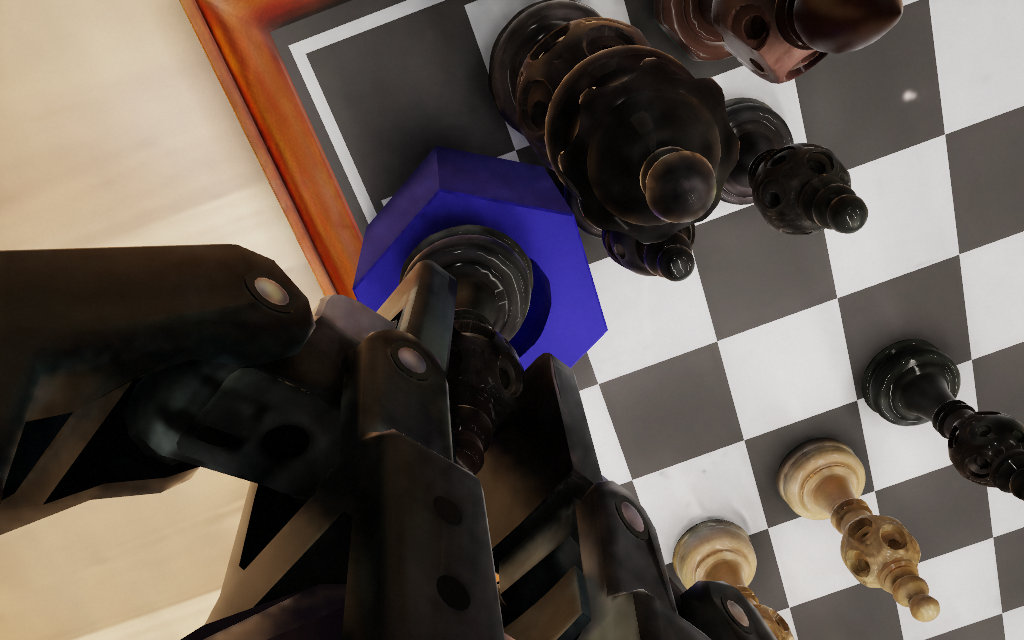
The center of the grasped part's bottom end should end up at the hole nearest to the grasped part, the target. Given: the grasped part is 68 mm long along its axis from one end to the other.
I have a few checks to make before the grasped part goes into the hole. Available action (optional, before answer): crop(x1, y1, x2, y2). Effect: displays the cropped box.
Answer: crop(210, 120, 610, 520)
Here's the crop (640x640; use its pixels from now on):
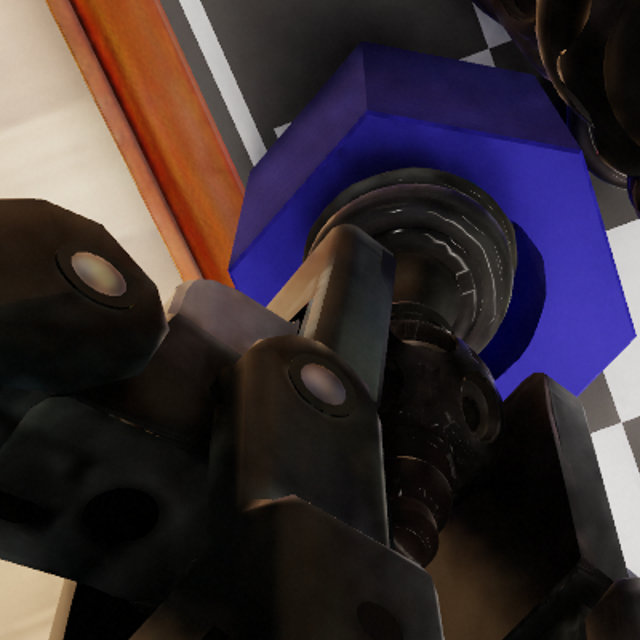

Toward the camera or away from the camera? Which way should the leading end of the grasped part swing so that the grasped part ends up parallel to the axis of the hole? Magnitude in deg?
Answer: 0 degrees

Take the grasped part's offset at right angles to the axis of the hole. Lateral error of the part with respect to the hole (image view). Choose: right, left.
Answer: Left

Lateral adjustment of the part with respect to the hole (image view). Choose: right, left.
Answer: Right

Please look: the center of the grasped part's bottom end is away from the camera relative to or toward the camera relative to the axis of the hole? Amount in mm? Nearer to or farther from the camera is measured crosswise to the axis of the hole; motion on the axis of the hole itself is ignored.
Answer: toward, 8 mm

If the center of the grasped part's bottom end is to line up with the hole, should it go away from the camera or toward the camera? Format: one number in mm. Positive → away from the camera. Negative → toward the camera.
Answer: 8

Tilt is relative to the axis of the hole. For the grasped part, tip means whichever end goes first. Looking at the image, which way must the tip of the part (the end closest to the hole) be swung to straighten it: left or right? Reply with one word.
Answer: left

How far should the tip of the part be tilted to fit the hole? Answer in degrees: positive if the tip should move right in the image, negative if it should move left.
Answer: -4°
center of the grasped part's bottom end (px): (413, 268)
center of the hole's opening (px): (438, 305)
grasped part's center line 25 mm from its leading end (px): (409, 345)
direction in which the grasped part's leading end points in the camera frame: [-0.03, -0.41, 0.91]
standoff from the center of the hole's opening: 5 mm
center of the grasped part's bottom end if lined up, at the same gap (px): (440, 318)
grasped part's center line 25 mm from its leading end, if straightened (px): (423, 342)
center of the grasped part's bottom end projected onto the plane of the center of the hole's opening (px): (411, 256)
